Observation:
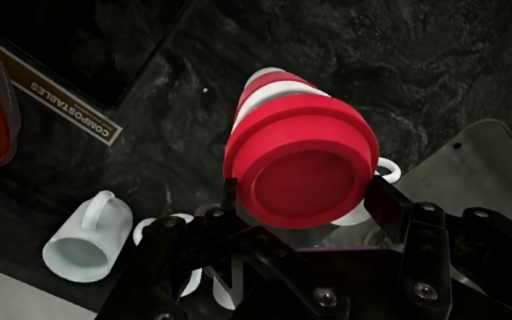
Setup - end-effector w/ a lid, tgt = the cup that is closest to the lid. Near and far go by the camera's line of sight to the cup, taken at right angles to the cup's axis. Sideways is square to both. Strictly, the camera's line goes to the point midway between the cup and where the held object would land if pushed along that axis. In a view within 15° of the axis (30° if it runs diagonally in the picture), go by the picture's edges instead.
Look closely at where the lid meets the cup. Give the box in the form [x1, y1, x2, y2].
[180, 30, 430, 280]
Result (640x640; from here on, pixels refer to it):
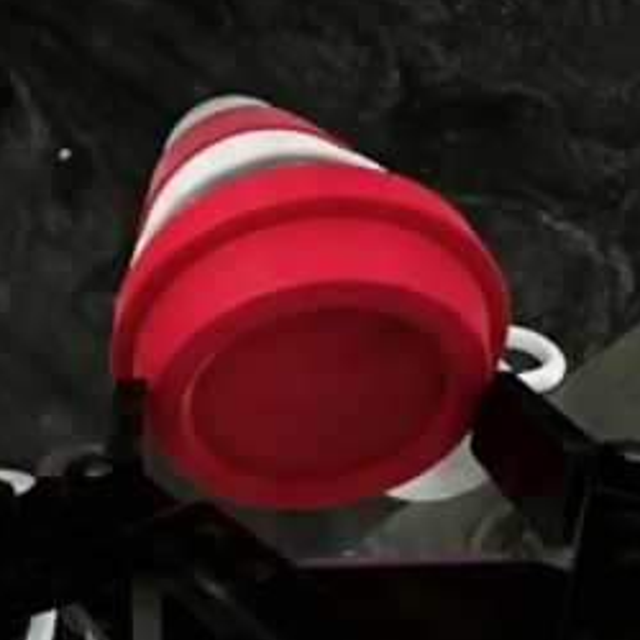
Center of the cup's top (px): (287, 309)
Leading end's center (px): (299, 328)
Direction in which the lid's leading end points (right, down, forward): [-0.04, -0.66, 0.75]
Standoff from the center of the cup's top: 1.61 cm
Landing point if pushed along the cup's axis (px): (288, 302)
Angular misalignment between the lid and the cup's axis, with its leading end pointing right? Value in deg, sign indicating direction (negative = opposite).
6
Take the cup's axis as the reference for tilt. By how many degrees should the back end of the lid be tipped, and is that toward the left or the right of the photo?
6°, toward the right.
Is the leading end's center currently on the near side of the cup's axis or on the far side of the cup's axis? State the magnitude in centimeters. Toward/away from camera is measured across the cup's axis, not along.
Near side, 0.20 cm
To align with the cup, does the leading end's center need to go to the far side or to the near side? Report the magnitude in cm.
Far side, 0.20 cm
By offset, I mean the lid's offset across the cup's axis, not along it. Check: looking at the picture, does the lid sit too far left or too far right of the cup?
Too far right
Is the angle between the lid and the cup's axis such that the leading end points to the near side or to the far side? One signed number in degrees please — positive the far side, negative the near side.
-13
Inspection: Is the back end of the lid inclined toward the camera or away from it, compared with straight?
The back end is inclined 13° away from the camera.
